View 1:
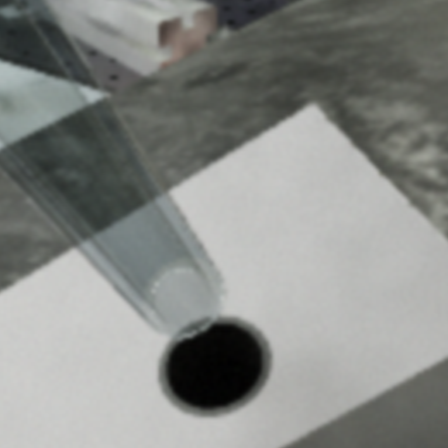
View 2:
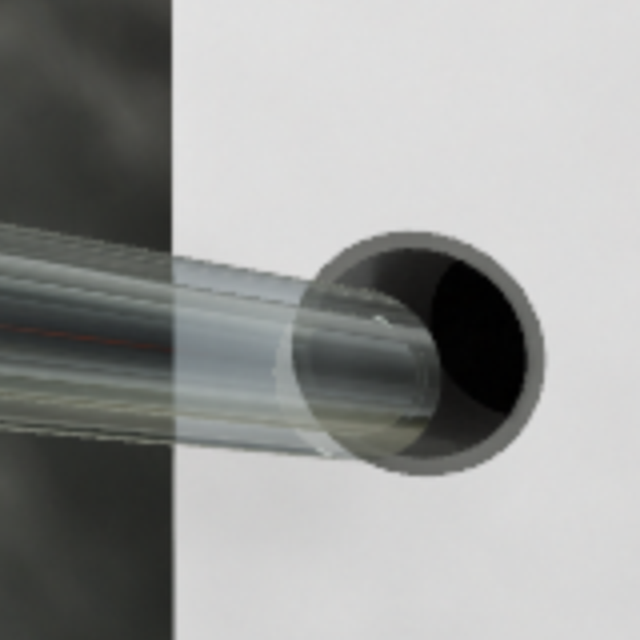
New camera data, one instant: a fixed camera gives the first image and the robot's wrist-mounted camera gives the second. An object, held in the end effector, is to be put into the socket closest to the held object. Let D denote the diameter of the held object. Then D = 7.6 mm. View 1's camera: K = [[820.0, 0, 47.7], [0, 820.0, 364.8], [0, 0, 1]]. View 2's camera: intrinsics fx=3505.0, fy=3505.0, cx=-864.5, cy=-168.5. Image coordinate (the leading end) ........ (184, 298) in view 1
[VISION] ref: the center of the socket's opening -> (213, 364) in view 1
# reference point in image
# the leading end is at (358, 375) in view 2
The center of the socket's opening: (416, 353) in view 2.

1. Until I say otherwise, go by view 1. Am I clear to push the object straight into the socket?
Not yet. Swing the object's tail end 5° right and 11° to the far side, pivoting on its leading end. Then push it straight in.
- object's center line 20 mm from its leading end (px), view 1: (103, 196)
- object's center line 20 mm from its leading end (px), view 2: (157, 347)
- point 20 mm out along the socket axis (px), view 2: (317, 378)
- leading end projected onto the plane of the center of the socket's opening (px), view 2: (416, 360)
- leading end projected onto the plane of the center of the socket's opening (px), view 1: (216, 363)
